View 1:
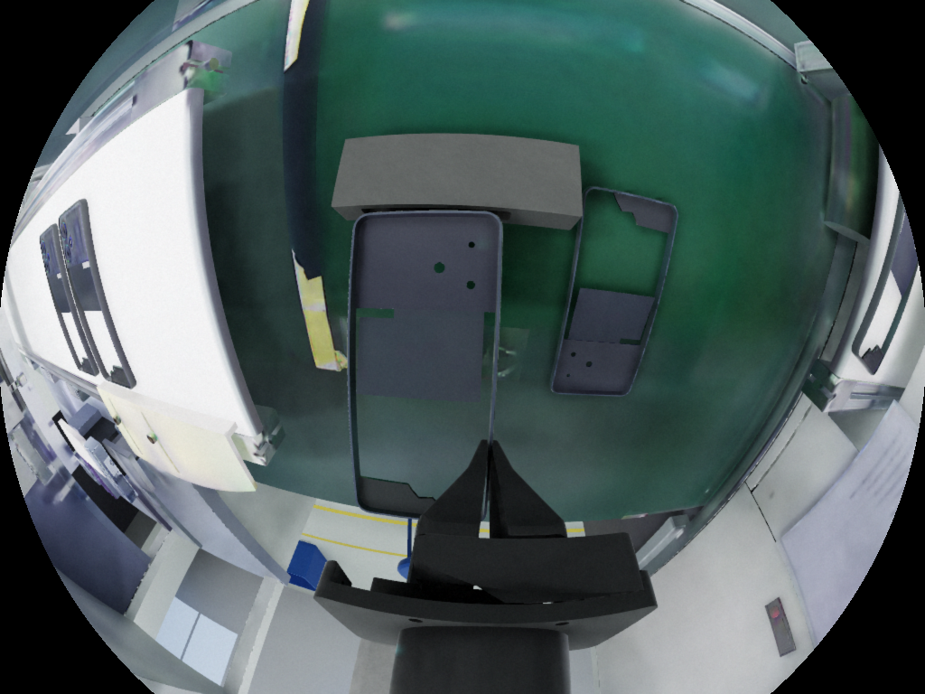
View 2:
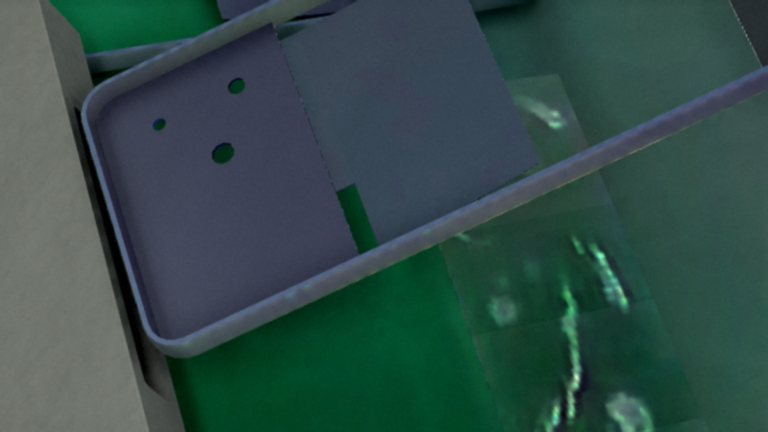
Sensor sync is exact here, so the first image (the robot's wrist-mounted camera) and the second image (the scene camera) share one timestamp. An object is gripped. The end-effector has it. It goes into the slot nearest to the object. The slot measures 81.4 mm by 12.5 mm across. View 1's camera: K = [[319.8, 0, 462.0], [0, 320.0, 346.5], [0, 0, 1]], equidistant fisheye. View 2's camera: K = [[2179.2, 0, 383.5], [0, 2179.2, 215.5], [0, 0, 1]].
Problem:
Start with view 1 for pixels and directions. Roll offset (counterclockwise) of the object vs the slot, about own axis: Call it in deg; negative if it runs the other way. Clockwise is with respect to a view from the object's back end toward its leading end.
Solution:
1

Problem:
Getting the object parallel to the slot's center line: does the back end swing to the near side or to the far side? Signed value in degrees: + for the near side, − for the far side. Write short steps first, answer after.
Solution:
If it were straight, the object would be seen about 68° from end-on
It's seen about 70° from end-on
Its back end leans 70 - 68 = 2° to the far side, so its leading end points to the near side
=> 2

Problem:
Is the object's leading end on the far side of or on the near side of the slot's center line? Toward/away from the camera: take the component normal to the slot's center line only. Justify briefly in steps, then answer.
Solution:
View 1: leading end at [426, 211], slot at [434, 212]
View 2: leading end at [116, 228], slot at [119, 248]
Let g be the gap along the axis, d the offset away from view 1's camera, and s the offset to the right in view 1
s ≈ -4.1 mm
In view 1 it looks 0.1 mm out along the axis: 0.93 g + 0.37 d = 0.1
In view 2 it looks -4.5 mm across the axis (down is positive): 0.73 d - 0.69 s = -4.5
Solving: g = 4.1 mm, d = -10.0 mm
=> near side

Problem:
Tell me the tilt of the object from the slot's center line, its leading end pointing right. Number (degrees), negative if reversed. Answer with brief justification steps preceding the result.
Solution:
Leading end at [426, 211]
50 mm back along its center line: [421, 309]
If it were straight, that would be at [418, 308]
The difference has a component of 3.2 px right
At about 2.05 px/mm, that's 3.2 / 2.05 = 1.6 mm
Its back end leans asin(1.6 / 50) = 2° that way, so its leading end points left
=> -2
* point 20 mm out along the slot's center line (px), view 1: [431, 246]
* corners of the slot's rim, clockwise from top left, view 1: [360, 208], [511, 212], [509, 220], [367, 216]
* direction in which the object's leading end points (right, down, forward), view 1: [0.04, -1.00, -0.08]
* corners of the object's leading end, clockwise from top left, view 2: [75, 106], [88, 122], [159, 357], [145, 344]
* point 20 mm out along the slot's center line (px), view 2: [194, 212]
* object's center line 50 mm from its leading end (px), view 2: [311, 133]
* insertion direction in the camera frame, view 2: [-0.89, 0.43, 0.17]
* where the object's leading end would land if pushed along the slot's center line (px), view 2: [100, 236]
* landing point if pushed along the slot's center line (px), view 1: [427, 204]

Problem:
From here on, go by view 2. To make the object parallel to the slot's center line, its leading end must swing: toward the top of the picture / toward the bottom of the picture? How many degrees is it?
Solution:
0°

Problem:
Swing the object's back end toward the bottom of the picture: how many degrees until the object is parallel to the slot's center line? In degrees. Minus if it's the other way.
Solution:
0
